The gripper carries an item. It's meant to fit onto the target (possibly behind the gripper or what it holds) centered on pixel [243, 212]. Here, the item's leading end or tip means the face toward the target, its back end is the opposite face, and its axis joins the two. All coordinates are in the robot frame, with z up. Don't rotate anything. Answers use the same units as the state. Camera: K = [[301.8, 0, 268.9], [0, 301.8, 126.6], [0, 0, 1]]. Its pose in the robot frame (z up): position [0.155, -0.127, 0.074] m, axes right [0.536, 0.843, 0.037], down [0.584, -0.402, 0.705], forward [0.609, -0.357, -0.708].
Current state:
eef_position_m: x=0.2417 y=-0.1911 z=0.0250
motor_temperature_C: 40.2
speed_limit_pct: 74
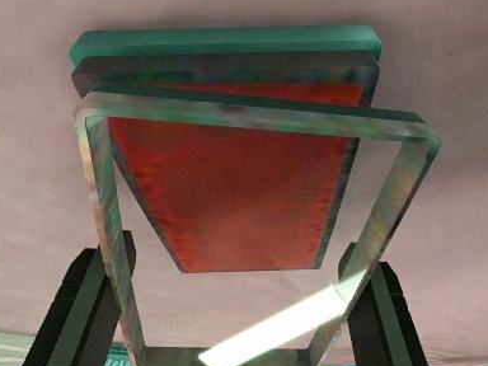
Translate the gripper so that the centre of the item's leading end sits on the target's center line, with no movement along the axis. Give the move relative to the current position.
x=-0.0046 y=0.0037 z=0.0000

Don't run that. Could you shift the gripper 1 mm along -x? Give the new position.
x=0.2407 y=-0.1911 z=0.0250

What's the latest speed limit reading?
74%
